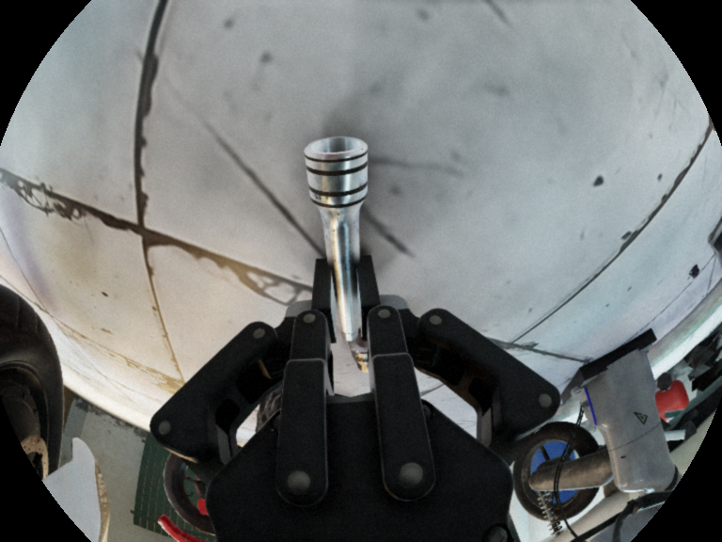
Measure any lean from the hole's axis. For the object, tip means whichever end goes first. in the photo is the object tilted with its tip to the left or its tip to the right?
left
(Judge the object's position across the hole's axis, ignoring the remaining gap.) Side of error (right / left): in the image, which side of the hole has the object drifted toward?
Left
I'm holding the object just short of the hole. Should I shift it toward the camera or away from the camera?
I should shift it toward the camera.
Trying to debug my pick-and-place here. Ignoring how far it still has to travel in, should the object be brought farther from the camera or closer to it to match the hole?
Closer
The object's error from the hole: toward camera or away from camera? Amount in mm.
Away from camera, 3.1 mm.
